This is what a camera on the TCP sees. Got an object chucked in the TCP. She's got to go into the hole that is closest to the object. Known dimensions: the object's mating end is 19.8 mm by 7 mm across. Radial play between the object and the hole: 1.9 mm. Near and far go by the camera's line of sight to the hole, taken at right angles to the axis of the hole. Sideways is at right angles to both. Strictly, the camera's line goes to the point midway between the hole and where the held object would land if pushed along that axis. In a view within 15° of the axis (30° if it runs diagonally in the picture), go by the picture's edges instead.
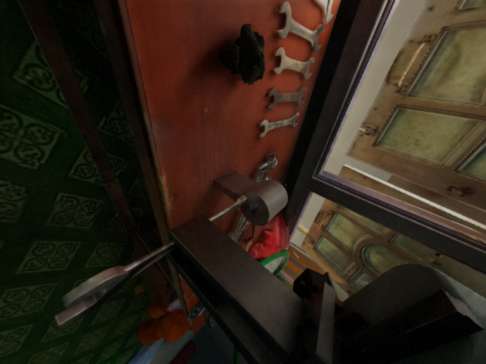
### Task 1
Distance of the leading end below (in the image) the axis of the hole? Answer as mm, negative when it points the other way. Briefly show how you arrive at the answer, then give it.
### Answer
Leading end at [244, 200], hole at [253, 209]
Gap along the axis ≈ 1.9 mm
Pushed straight in, it lands at [245, 199]
Its miss has a component of 11.8 px toward the top of the picture
Scale that way ≈ 0.83 px/mm
Offset = 11.8 / 0.83 = 14.2 mm
Final answer: -14.2
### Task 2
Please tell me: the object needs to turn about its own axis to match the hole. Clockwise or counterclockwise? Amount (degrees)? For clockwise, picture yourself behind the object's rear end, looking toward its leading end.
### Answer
Counterclockwise, 16°
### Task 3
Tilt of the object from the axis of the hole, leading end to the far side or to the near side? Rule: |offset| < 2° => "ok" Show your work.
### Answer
Leading end at [244, 200]
50 mm back along its center line: [218, 216]
If it were straight, that would be at [212, 220]
The difference has a component of 5.8 px to the near side
At about 0.51 px/mm, that's 5.8 / 0.51 = 11.4 mm
Its rear end leans asin(11.4 / 50) = 13° that way, so its leading end points to the far side
Final answer: Far side
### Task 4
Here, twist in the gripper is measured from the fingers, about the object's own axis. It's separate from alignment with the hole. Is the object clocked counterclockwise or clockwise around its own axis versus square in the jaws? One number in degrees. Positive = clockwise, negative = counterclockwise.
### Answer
5
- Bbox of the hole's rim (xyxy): [248, 199, 258, 218]
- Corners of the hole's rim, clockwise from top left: [251, 199], [258, 203], [254, 218], [248, 214]
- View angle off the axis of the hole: 48°
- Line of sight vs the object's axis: 36°
